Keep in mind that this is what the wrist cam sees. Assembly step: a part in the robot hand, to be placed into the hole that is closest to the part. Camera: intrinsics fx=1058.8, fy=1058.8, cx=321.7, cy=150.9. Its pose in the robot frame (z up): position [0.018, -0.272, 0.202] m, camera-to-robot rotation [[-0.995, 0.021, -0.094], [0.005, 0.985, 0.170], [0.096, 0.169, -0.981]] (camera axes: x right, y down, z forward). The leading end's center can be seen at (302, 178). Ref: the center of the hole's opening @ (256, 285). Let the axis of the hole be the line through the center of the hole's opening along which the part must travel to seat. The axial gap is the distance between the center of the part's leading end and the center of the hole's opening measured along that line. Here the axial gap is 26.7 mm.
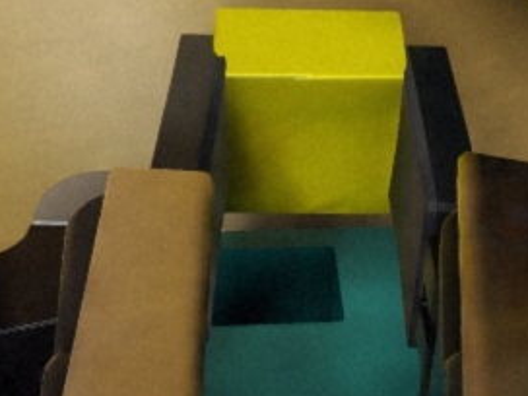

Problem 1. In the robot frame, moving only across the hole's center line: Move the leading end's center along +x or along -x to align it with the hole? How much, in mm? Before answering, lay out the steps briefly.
Move right ≈ -7.0 mm, along [-1.00, 0.03, 0.06]
Move to the far side ≈ 3.5 mm, along [-0.07, -0.49, -0.87]
x: -7.0 × -1.0 + 3.5 × -0.07 = 6.8 mm
=> +x, 6.8 mm

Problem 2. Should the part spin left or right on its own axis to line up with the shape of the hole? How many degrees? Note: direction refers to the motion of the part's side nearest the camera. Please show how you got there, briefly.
Across its leading end, its midline runs from (216, 178) to (387, 179)
Matched to the hole, that would run from (216, 181) to (386, 176)
So it's rolled about 3° left
=> Right, 3°

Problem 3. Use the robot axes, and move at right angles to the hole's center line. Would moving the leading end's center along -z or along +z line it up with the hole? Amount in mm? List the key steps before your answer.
Move right ≈ -7.0 mm, along [-1.00, 0.03, 0.06]
Move to the far side ≈ 3.5 mm, along [-0.07, -0.49, -0.87]
z: -7.0 × 0.06 + 3.5 × -0.87 = -3.5 mm
=> -z, 3.5 mm

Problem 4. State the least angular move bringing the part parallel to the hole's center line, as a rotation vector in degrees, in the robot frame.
[4, 0, 0]

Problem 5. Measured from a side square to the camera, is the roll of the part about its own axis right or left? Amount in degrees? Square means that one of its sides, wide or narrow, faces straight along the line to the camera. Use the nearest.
Right, 3°

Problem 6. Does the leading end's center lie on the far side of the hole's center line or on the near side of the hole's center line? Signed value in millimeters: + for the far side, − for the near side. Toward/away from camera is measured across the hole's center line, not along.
-3.5

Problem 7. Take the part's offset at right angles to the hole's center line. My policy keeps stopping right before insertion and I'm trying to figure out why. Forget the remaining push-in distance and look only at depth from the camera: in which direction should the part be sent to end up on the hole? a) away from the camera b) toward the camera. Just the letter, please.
a

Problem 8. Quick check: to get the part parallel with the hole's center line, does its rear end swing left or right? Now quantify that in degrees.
0°

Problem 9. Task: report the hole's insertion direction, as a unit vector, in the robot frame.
[0.00, 0.87, -0.49]

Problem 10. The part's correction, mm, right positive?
-7.0 mm

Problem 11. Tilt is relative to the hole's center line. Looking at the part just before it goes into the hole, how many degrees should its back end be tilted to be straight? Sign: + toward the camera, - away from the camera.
-4°

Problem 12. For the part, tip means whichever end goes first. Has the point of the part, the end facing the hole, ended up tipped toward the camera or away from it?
Away from it
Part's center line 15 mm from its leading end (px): (306, 103)
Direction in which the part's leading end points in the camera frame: [-0.05, 0.72, 0.69]
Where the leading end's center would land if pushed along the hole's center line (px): (297, 301)
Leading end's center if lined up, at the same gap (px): (256, 163)
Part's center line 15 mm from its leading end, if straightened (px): (305, 98)
